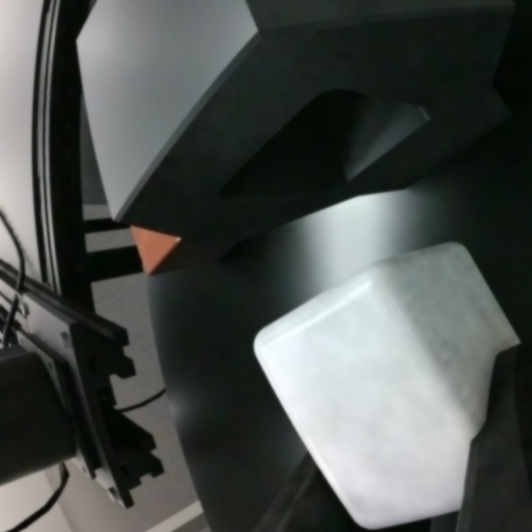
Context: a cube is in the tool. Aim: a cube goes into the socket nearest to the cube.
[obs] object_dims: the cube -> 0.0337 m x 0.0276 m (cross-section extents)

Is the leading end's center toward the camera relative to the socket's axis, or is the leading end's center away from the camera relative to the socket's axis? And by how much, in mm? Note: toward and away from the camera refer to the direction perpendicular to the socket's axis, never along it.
0 mm
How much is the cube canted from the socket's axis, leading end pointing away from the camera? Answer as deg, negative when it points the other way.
1.5
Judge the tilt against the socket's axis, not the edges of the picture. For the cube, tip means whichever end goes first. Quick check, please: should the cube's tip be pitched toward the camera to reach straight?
Yes
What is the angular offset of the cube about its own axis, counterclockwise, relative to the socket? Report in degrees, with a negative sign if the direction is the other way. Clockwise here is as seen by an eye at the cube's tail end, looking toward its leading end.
-6.5
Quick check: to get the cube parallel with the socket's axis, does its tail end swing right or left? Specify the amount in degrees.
0.3 degrees right
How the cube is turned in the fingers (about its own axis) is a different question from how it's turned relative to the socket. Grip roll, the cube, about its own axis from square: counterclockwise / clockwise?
clockwise
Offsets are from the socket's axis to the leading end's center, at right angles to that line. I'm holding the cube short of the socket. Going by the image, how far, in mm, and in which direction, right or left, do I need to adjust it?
6 mm, right
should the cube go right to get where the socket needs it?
yes
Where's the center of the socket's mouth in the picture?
(334, 150)
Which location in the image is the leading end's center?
(362, 283)
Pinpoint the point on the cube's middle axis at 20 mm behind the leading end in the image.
(423, 391)
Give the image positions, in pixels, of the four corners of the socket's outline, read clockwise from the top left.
(210, 200), (327, 85), (440, 111), (338, 188)
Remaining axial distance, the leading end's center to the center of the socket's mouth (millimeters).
22 mm
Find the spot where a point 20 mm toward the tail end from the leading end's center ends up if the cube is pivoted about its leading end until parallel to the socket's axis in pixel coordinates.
(423, 390)
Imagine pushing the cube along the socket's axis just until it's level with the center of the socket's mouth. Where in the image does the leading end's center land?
(302, 166)
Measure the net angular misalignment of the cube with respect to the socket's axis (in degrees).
1.6
